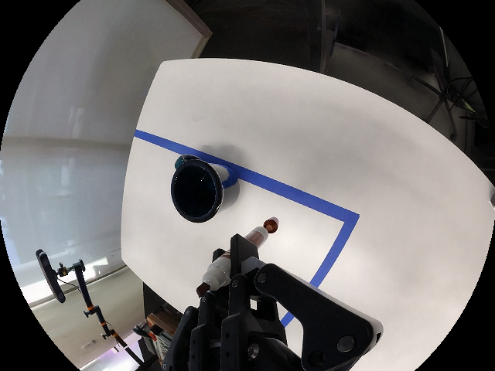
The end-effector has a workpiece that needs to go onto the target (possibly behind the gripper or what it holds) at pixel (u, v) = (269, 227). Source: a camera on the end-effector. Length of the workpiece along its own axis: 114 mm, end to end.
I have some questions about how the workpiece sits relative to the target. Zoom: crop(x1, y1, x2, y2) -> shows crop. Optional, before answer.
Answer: crop(220, 180, 320, 280)
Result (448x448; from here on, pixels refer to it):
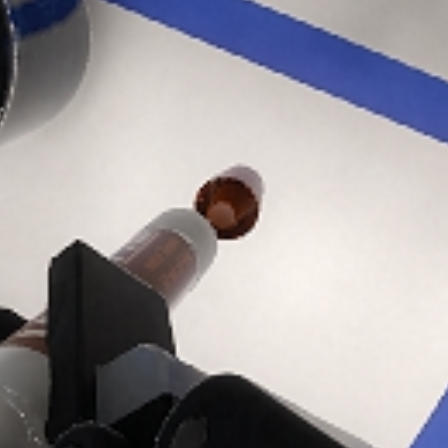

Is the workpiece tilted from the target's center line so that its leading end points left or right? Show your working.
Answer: Leading end at (182, 242)
50 mm back along its center line: (104, 321)
If it were straight, that would be at (113, 329)
The difference has a component of 8.5 px left
At about 5.19 px/mm, that's 8.5 / 5.19 = 1.6 mm
Its rear end leans asin(1.6 / 50) = 2° that way, so its leading end points right
So: Right
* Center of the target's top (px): (221, 215)
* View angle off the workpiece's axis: 24°

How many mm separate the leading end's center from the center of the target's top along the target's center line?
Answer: Unclear at this size: about 22 to 44 mm. A closer look would help.
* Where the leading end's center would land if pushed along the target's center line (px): (205, 212)
